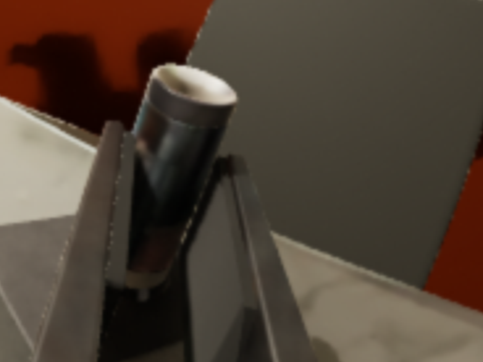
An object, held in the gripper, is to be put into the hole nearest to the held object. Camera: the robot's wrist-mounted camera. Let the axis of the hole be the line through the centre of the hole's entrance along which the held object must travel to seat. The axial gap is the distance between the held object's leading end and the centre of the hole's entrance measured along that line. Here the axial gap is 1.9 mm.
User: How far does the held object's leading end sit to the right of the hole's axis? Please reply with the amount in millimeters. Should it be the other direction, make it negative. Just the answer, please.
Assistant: 0
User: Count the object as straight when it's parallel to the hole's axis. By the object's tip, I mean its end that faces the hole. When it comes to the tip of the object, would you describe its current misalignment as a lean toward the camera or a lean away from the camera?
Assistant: Toward
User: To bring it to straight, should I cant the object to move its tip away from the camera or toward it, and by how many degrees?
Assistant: Tip away from the camera, 3°
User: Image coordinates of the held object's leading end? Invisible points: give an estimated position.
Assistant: x=129, y=263
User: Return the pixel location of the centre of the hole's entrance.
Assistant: x=126, y=266
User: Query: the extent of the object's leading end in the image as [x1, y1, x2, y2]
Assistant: [92, 238, 166, 289]
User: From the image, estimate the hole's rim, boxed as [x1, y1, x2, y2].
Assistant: [81, 236, 170, 300]
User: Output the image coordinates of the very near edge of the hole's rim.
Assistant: x=115, y=296
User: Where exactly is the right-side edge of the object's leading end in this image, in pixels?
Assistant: x=166, y=276
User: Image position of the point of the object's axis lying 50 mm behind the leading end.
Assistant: x=193, y=90
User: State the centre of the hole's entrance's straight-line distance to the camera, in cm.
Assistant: 15.7 cm
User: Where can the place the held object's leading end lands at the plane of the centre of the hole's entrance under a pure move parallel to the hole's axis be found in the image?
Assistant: x=127, y=268
